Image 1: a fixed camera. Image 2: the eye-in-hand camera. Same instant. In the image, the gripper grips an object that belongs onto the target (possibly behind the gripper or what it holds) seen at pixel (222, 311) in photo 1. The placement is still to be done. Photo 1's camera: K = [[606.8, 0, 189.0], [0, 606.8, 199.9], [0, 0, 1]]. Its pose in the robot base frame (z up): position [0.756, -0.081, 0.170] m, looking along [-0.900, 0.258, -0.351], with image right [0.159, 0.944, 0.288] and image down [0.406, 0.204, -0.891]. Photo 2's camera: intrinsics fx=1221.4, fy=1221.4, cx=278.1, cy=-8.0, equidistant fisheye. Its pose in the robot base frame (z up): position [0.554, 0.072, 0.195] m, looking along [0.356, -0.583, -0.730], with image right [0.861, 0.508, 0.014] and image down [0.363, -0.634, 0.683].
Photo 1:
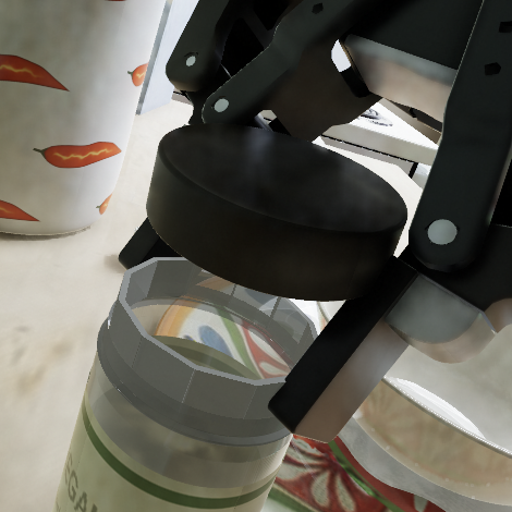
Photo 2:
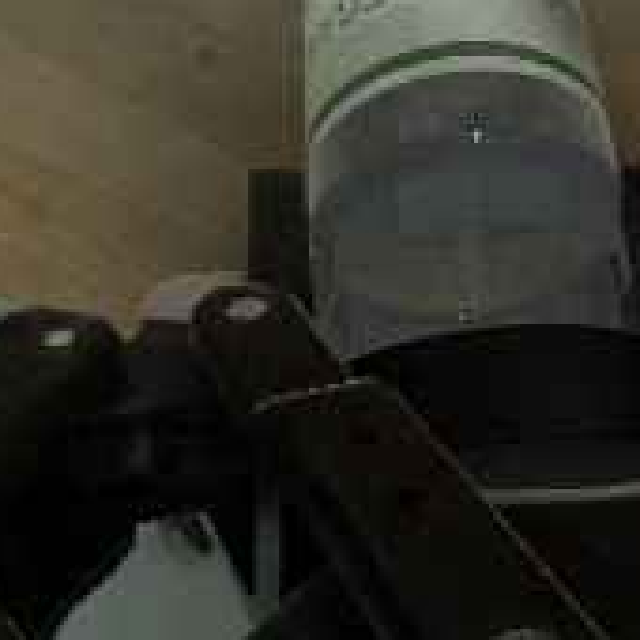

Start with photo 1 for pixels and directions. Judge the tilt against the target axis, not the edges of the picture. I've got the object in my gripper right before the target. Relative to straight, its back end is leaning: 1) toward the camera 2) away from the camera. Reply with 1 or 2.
1
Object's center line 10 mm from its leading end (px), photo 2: [498, 482]
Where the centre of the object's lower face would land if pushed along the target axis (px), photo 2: [475, 288]
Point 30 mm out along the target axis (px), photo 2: [504, 509]
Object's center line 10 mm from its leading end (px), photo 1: [278, 186]
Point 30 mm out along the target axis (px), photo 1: [270, 182]
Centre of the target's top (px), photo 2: [479, 310]
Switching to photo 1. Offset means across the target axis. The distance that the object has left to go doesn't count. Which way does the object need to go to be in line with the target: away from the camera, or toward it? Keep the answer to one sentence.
It needs to go toward the camera.
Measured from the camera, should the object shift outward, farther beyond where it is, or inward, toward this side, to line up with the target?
Inward
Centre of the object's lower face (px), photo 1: [265, 229]
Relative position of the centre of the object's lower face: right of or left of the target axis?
Right
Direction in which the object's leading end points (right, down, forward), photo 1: [-0.22, 0.88, 0.42]
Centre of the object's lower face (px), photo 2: [490, 408]
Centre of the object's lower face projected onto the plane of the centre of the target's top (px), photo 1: [237, 303]
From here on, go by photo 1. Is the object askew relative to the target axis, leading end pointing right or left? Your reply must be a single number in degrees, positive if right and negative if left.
3
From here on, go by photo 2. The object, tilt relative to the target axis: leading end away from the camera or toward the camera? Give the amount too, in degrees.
Toward, 5°
